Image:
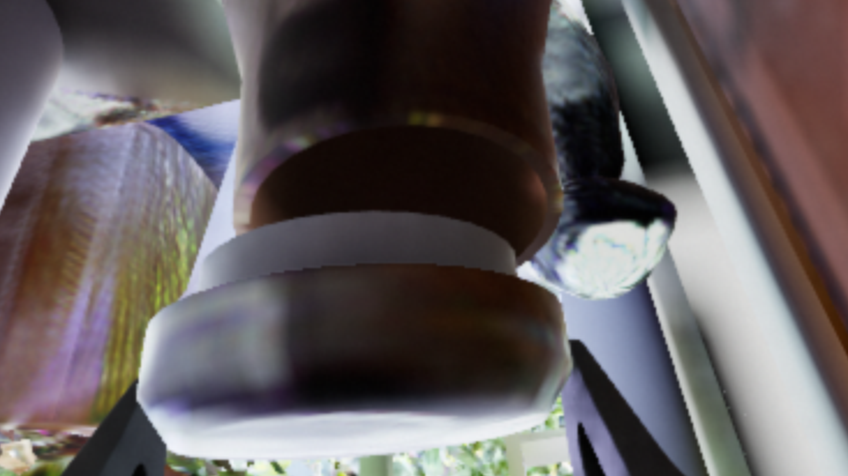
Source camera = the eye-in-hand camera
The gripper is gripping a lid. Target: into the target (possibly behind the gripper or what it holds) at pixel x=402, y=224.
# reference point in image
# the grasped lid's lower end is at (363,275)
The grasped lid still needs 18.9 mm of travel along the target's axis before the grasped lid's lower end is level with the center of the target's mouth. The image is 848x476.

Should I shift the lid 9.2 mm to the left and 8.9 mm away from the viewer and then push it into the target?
Not yet. That move goes the wrong way. Swing the lid's rear end 11 degrees toward the viewer, pivoting on its leading end. Move the lid 9.2 mm to the right and 8.9 mm away from the viewer. Then guide it straight in.
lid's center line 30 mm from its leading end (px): (366,425)
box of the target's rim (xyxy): [251, 125, 546, 296]
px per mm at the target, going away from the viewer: 2.3
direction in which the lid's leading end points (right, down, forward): [-0.09, -0.86, 0.50]
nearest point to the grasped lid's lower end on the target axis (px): (405,293)
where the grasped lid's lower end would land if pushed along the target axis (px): (363,204)
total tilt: 11 degrees
